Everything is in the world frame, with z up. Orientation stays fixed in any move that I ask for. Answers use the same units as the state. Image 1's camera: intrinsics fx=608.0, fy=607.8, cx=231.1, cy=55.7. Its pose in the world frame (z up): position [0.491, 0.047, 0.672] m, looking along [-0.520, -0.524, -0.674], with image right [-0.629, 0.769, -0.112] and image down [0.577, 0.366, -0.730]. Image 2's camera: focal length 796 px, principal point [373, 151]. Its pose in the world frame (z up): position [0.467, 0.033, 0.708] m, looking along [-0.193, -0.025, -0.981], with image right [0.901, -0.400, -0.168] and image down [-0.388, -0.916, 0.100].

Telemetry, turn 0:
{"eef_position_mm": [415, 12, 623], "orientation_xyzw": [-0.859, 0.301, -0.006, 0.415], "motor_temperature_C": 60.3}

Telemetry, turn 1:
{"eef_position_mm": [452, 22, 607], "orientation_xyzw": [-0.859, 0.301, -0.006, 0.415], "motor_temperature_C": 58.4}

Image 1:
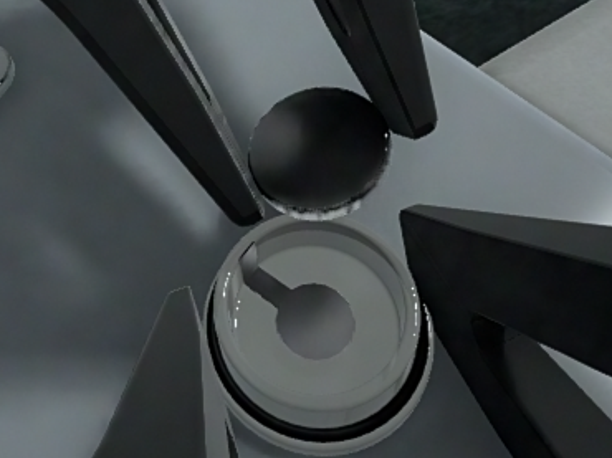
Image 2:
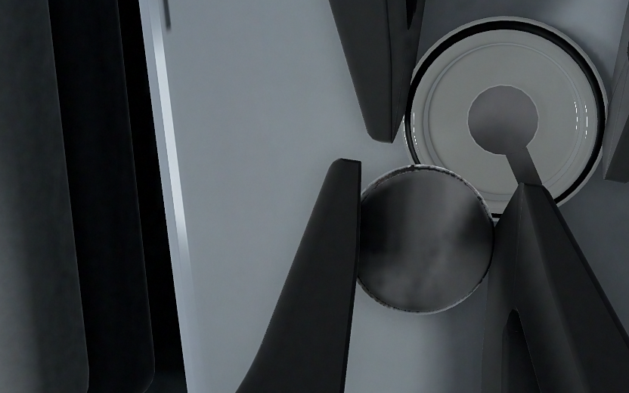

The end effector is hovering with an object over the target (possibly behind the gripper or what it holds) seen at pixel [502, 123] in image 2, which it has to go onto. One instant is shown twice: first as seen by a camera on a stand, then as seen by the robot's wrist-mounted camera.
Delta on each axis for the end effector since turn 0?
[37, 10, -16]

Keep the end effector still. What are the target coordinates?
[452, 22, 607]
